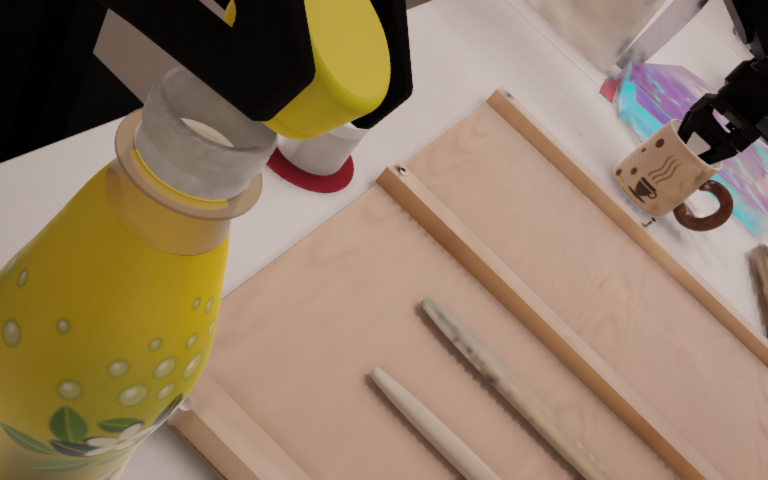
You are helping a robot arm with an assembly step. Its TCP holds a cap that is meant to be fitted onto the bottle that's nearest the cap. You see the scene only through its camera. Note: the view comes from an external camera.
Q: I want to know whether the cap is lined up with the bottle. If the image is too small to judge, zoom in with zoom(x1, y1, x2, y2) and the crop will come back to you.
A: zoom(100, 0, 420, 320)
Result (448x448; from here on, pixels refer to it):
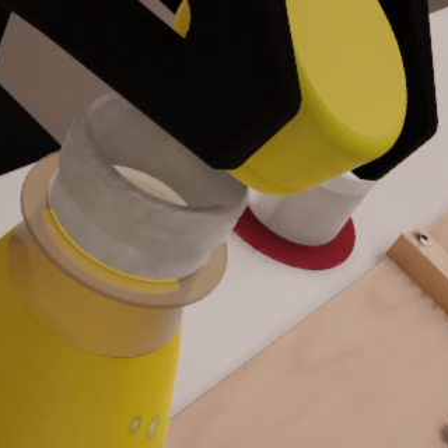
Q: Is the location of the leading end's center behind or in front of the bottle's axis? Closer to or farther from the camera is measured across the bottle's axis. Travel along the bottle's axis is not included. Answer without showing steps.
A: Behind
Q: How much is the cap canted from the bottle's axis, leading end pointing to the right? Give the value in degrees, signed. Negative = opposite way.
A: -26
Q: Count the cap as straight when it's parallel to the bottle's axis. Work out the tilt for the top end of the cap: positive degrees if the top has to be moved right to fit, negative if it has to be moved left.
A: -26°
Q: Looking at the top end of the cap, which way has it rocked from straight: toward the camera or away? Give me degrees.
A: Toward the camera, 12°
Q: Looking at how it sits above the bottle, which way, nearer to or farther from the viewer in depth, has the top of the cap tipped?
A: Toward the viewer
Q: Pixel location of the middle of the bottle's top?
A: [169, 151]
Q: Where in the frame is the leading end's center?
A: [251, 92]
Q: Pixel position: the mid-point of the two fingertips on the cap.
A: [338, 150]
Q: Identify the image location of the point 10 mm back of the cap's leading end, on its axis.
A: [304, 67]
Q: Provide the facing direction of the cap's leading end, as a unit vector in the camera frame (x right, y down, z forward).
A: [-0.81, 0.20, 0.55]
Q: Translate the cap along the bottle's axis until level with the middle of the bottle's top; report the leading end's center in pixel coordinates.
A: [216, 152]
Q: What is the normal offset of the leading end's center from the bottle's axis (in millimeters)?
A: 8.4
